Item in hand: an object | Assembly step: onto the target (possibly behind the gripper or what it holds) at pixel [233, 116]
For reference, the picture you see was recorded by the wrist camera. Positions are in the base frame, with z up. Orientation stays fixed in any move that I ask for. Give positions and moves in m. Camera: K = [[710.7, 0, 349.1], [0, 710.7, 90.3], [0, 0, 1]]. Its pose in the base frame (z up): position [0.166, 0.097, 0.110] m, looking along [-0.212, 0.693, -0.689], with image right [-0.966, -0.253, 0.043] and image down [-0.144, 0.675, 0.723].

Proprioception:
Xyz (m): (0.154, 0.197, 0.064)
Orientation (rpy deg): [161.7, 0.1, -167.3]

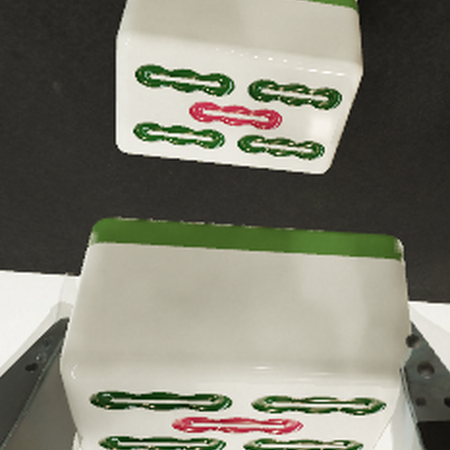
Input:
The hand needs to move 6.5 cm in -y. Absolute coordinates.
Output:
(0.154, 0.132, 0.064)

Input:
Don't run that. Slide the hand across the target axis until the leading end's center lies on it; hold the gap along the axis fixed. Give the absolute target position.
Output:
(0.158, 0.198, 0.064)
